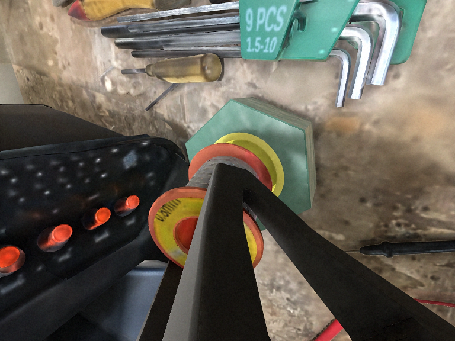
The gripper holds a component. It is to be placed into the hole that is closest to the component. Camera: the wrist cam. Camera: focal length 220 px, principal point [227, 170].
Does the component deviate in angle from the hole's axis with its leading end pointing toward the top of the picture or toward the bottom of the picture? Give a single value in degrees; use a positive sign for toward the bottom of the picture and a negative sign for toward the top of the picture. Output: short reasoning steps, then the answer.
Leading end at [229, 181]
10 mm back along its center line: [224, 191]
If it were straight, that would be at [221, 188]
The difference has a component of 3.0 px toward the bottom of the picture
At about 1.76 px/mm, that's 3.0 / 1.76 = 1.7 mm
Its tail end leans asin(1.7 / 10) = 10° that way, so its leading end points toward the top of the picture
=> -10
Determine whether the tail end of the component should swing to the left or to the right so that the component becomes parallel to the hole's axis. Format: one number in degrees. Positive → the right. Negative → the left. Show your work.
Leading end at [229, 181]
10 mm back along its center line: [224, 191]
If it were straight, that would be at [221, 188]
The difference has a component of 3.2 px to the right
At about 1.78 px/mm, that's 3.2 / 1.78 = 1.8 mm
Its tail end leans asin(1.8 / 10) = 10° that way, so its leading end points to the left
=> -10
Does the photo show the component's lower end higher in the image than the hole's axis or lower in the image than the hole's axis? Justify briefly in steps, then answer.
Leading end at [229, 181], hole at [242, 173]
Gap along the axis ≈ 32.4 mm
Pushed straight in, it lands at [249, 164]
Its miss has a component of 10.0 px toward the top of the picture
Scale that way ≈ 1.37 px/mm
Offset = 10.0 / 1.37 = 7.3 mm
=> Higher
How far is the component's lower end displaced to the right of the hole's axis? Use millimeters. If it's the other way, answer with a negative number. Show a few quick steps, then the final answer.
Leading end at [229, 181], hole at [242, 173]
Gap along the axis ≈ 32.4 mm
Pushed straight in, it lands at [249, 164]
Its miss has a component of 6.7 px to the right
Scale that way ≈ 1.38 px/mm
Offset = 6.7 / 1.38 = 4.9 mm
=> +4.9
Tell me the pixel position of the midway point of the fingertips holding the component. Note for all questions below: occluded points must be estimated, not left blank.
[208, 208]
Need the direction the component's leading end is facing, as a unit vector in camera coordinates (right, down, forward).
[0.25, -0.49, 0.83]
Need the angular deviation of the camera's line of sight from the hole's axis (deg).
29°
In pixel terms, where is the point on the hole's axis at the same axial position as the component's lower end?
[221, 191]
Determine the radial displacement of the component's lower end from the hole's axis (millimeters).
8.8 mm
